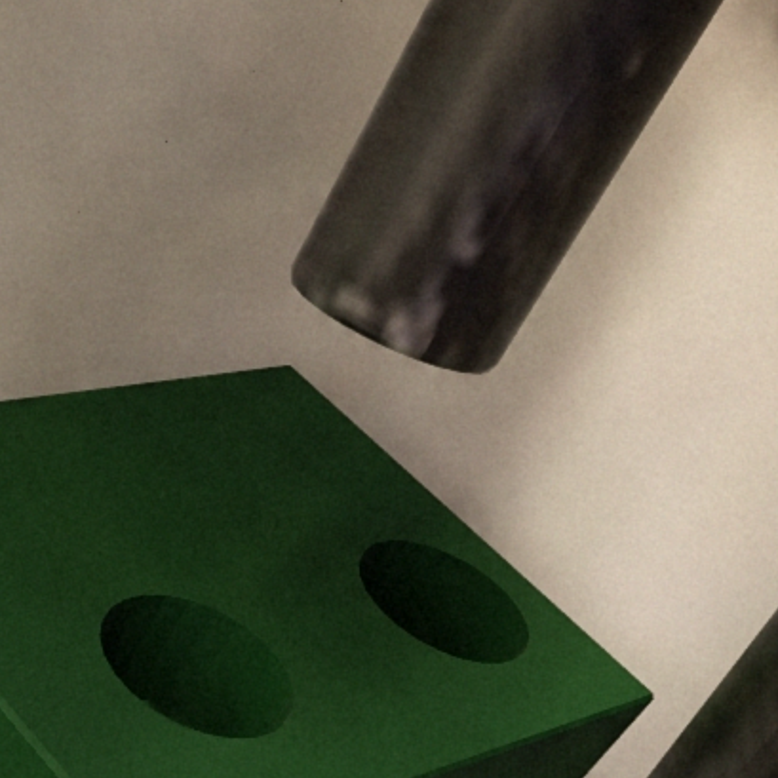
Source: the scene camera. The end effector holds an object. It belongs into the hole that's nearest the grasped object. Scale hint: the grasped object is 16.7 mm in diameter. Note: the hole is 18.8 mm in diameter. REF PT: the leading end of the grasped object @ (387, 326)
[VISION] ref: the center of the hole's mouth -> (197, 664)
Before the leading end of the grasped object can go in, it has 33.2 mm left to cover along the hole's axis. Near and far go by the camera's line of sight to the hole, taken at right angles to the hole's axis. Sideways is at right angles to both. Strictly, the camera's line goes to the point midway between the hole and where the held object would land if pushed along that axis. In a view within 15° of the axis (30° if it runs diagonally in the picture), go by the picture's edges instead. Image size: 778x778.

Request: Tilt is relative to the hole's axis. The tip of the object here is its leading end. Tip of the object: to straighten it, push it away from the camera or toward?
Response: Away
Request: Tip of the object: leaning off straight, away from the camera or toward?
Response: Toward
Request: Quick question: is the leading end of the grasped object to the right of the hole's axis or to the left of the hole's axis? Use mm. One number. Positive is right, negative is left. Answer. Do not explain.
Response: -0.6
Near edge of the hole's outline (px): (166, 717)
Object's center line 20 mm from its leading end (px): (550, 38)
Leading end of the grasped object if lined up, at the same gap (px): (394, 329)
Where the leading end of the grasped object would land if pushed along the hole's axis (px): (191, 660)
